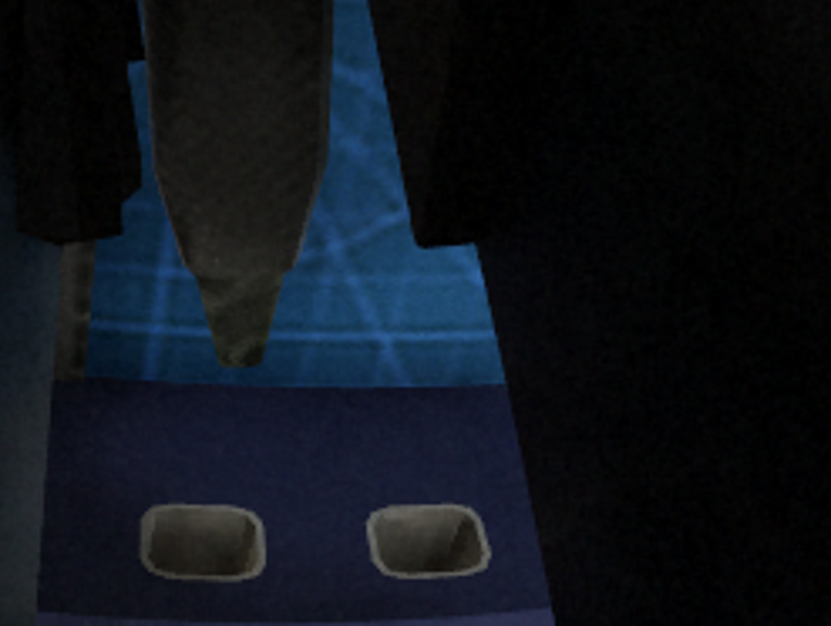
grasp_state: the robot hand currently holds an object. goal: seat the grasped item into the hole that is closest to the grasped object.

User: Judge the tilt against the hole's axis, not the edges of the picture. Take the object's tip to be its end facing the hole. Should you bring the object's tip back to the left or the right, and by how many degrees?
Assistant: The left, 6°
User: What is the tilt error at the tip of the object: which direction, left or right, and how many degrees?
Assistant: Right, 6°
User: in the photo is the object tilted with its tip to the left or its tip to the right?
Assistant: right
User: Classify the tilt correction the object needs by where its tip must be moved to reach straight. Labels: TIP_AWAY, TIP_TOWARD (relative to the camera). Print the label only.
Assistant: TIP_TOWARD
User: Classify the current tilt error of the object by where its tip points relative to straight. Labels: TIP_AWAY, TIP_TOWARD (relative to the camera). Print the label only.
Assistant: TIP_AWAY
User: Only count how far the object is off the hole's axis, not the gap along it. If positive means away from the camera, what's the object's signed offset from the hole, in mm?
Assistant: -1.9 mm
